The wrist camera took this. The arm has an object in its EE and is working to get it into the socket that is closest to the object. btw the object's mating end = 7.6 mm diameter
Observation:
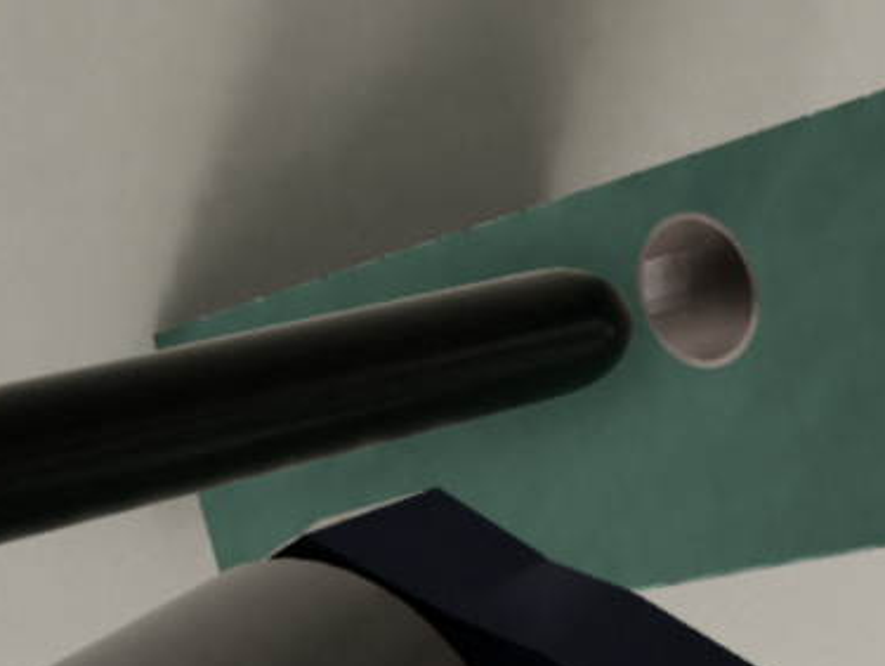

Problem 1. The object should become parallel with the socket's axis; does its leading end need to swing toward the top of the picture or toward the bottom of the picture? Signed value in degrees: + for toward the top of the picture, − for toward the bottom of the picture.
2

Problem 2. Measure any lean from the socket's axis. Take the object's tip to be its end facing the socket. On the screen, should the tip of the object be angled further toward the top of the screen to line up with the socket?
Yes

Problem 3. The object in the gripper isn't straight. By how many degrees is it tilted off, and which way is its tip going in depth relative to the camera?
7°, tip away from the camera

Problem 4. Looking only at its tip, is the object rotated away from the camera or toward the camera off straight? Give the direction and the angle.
Away from the camera, 7°

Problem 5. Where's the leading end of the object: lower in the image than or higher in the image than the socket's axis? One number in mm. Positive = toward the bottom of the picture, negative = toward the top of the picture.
0.2

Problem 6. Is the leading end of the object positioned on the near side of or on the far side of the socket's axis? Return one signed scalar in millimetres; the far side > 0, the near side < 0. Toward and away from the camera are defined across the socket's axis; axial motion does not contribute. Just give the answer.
2.1

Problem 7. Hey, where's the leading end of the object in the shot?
(614, 317)

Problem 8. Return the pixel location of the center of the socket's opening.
(696, 290)

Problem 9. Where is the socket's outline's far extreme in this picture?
(646, 304)

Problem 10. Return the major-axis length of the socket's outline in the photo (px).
144 px

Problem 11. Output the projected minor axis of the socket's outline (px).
106 px

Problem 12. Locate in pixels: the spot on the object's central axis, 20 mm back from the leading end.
(401, 368)

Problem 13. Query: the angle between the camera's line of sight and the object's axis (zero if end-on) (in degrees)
37°

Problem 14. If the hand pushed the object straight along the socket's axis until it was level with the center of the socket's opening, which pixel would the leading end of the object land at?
(673, 301)

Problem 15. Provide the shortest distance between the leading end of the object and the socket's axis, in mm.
2.1 mm
